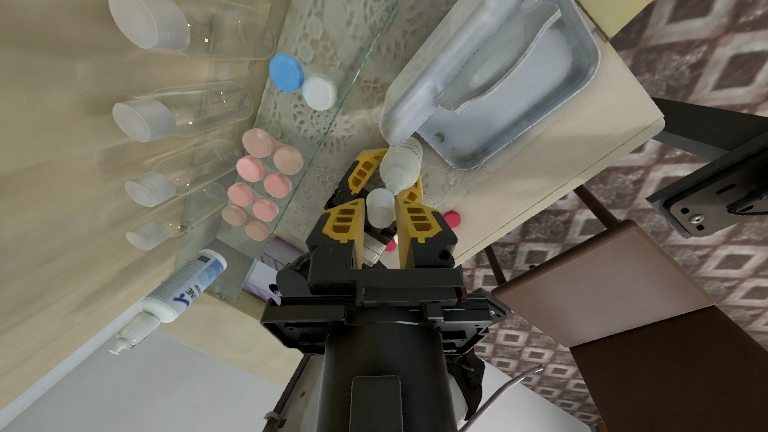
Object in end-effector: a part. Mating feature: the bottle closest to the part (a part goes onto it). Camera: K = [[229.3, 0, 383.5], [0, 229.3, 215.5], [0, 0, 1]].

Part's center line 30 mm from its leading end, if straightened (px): [373, 220]
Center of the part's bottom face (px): [380, 201]
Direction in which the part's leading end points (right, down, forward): [-0.03, -0.48, 0.88]
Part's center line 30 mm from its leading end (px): [381, 217]
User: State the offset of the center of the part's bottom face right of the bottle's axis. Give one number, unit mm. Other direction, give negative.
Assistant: -7
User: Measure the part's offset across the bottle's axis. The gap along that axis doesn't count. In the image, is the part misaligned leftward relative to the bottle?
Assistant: Yes
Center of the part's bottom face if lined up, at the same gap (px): [389, 200]
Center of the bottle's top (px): [391, 192]
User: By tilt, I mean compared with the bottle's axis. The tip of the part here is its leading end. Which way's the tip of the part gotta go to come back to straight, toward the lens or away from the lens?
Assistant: Toward
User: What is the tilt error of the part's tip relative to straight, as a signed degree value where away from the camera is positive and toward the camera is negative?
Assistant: +9°
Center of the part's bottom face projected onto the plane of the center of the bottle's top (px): [383, 193]
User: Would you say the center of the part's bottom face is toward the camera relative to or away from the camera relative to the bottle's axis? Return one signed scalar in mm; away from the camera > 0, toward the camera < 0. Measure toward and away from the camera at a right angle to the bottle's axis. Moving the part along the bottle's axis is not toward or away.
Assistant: 4
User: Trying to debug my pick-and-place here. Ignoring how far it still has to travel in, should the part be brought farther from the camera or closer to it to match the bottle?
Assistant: Closer
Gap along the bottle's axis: 14 mm
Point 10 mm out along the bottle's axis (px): [390, 198]
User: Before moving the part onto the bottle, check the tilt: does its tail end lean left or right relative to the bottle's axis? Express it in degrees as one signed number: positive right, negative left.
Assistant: 10
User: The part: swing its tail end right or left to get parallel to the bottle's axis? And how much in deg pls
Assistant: Left, 10 degrees
